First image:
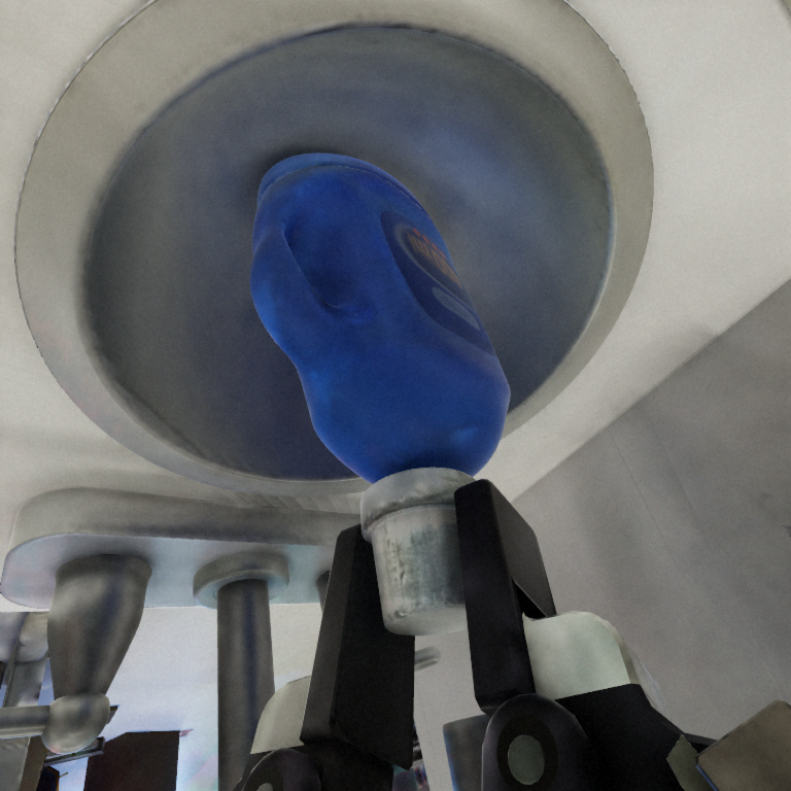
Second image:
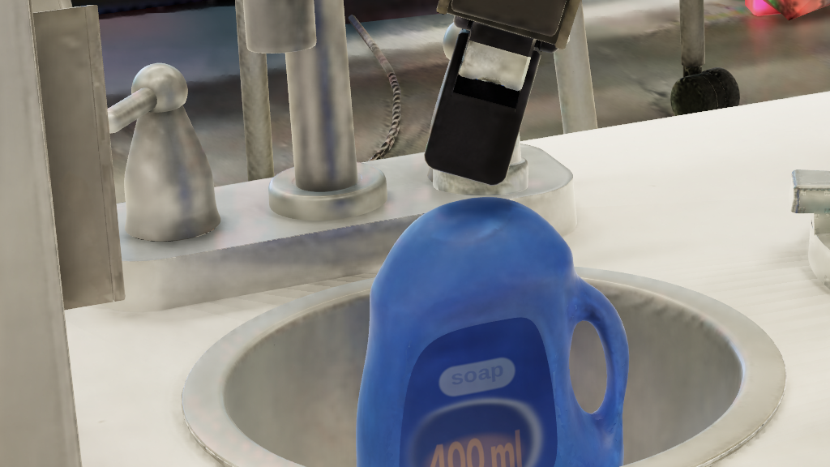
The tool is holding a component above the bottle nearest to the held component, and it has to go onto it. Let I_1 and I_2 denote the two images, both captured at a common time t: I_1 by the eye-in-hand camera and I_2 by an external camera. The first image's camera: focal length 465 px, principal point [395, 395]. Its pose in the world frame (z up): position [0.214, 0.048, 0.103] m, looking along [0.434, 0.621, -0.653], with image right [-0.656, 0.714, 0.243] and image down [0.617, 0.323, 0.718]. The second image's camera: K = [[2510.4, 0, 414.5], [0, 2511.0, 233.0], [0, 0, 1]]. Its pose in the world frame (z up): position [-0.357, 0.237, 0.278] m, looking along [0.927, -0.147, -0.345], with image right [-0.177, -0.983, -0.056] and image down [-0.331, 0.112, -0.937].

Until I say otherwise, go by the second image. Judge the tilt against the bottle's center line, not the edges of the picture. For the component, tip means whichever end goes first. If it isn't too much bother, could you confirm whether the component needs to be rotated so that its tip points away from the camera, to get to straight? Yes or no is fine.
Yes
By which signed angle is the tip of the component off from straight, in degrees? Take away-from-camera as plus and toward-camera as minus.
-9°
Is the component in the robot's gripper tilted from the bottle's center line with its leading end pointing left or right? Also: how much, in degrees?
3° left
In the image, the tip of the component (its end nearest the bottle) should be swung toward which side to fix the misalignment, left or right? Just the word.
right
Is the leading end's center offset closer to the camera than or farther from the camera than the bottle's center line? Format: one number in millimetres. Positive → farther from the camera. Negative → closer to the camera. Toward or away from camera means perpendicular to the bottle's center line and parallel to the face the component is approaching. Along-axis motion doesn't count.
+4
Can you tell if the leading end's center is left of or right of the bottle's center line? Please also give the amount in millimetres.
0 mm
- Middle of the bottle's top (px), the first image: [432, 476]
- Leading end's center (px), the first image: [420, 498]
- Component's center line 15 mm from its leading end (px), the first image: [430, 569]
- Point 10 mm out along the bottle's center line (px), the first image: [446, 518]
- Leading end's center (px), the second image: [480, 187]
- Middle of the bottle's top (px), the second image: [481, 202]
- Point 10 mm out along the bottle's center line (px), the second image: [479, 167]
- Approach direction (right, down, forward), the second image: [0.06, 0.94, 0.35]
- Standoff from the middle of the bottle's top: 3 mm
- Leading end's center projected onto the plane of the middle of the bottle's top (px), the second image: [480, 197]
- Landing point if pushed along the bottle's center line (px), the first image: [416, 486]
